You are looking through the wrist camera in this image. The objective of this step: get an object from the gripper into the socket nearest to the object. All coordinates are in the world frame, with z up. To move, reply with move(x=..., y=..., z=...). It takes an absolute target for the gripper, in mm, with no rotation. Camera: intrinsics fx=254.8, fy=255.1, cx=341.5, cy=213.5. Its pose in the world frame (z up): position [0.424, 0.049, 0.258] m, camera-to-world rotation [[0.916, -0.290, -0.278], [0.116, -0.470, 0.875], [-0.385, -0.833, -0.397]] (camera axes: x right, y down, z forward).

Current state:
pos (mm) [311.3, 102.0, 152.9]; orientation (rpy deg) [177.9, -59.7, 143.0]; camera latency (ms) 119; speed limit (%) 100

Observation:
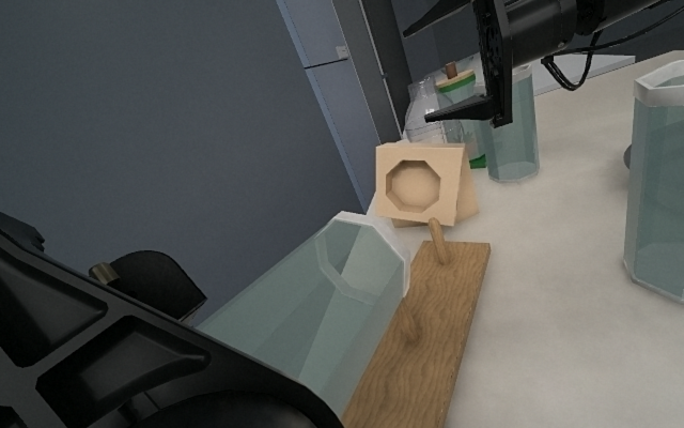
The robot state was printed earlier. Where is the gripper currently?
[311.3, 102.0, 152.9]

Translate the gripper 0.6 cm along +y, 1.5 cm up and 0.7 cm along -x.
move(x=304.3, y=108.0, z=167.9)
